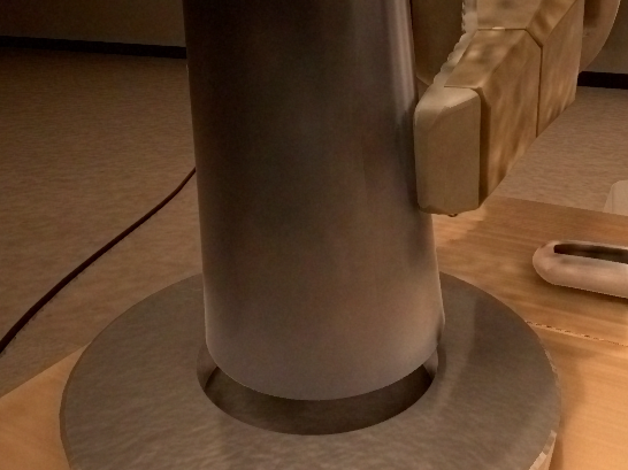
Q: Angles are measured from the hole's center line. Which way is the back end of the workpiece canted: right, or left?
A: It's canted left.
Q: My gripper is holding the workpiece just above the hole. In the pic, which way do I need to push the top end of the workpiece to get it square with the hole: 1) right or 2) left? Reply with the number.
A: 1
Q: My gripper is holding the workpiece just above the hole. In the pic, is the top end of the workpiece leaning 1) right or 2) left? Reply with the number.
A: 2
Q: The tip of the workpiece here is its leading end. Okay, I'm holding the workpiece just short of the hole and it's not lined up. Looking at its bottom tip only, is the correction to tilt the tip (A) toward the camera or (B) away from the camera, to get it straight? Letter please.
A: A
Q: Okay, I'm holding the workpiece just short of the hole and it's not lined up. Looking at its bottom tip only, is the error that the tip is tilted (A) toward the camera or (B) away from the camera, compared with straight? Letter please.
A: B
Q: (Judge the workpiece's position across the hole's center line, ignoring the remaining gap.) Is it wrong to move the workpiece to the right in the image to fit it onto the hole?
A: Yes
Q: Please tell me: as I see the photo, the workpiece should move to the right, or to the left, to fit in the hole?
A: To the left
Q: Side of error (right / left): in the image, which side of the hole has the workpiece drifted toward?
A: Right
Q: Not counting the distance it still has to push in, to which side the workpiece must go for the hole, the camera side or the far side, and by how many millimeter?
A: To the camera side, 3.4 mm.
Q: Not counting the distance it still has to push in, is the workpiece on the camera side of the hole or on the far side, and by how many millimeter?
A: On the far side, 3.4 mm.
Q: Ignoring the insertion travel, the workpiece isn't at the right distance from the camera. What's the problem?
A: It's too far from the camera.
